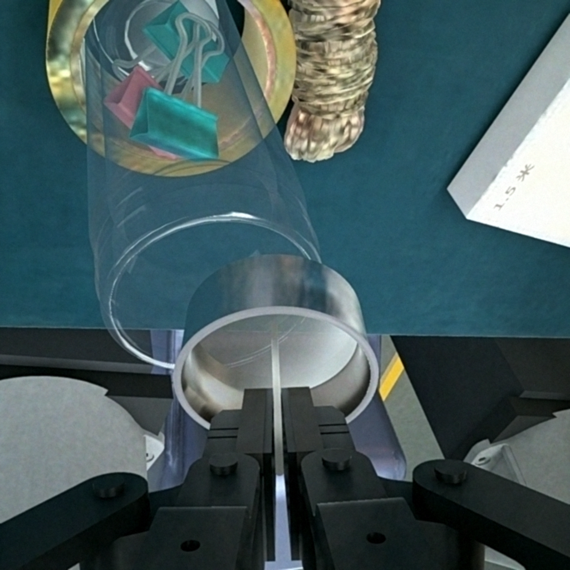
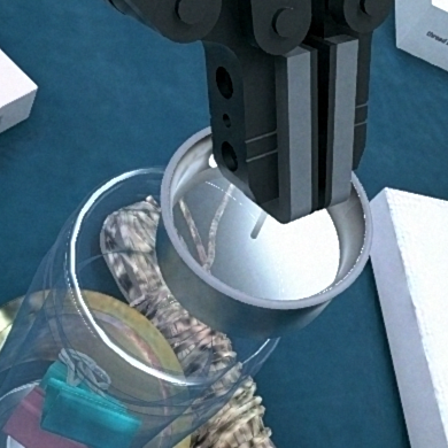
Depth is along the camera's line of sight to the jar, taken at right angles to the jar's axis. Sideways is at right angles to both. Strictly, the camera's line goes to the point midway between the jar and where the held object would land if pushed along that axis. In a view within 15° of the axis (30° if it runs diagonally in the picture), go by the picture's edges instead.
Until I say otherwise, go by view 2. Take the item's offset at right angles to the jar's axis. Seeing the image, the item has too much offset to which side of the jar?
The right
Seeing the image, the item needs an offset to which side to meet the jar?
The left
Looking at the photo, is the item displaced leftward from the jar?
No
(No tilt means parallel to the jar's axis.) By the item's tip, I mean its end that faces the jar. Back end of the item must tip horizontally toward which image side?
Right
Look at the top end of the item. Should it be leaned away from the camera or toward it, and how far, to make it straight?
Away from the camera, 7 degrees
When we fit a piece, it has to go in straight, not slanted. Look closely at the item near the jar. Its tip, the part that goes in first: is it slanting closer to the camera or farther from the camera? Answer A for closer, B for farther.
B
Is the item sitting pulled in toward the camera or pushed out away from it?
Pushed out away from the camera, 11.0 mm.
